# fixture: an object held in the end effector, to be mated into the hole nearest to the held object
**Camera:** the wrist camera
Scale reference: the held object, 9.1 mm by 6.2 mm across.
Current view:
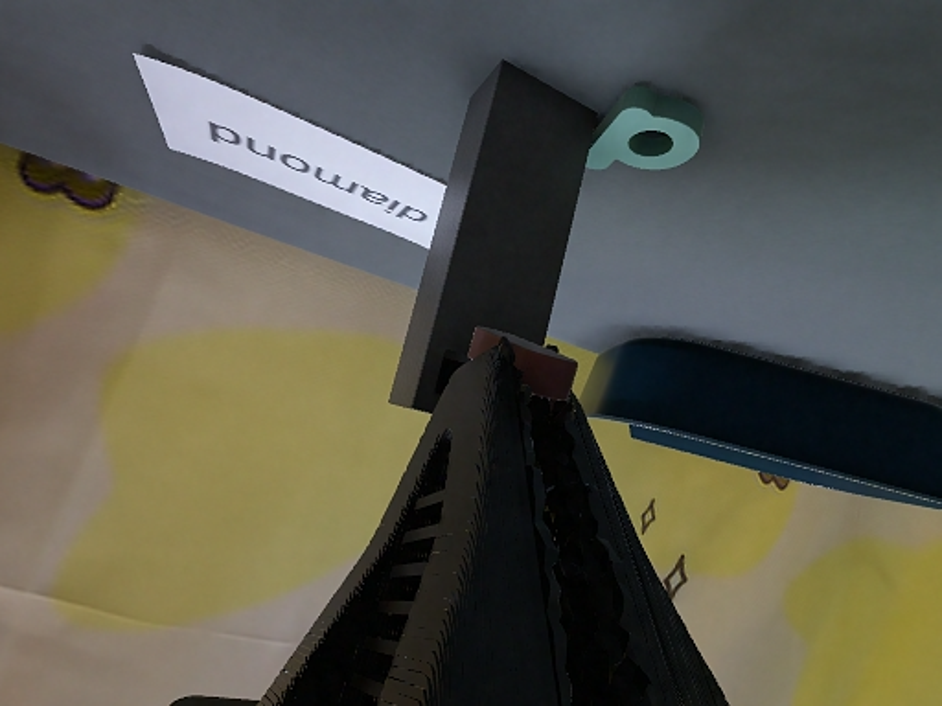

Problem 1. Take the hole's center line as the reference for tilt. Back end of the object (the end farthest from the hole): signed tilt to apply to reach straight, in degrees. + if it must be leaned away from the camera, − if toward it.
4°
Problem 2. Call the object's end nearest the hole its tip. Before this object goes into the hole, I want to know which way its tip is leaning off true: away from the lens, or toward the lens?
Away from the lens
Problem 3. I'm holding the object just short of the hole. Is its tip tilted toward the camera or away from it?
Away from the camera.
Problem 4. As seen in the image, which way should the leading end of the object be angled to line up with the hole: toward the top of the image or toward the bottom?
bottom
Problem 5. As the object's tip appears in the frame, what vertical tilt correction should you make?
Tip tilted down
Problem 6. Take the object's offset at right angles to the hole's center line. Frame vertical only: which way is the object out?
Toward the top
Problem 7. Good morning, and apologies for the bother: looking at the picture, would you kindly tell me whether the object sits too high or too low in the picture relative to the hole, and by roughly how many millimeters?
Too high, by 7.3 mm
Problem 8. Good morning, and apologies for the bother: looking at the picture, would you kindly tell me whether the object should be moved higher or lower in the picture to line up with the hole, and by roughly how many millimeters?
Lower, by 7.3 mm
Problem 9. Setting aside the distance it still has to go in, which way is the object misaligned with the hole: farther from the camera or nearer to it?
Nearer
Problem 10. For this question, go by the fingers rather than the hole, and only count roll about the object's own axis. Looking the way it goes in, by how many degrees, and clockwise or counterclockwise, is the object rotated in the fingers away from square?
It's rotated 7° counterclockwise away from square.
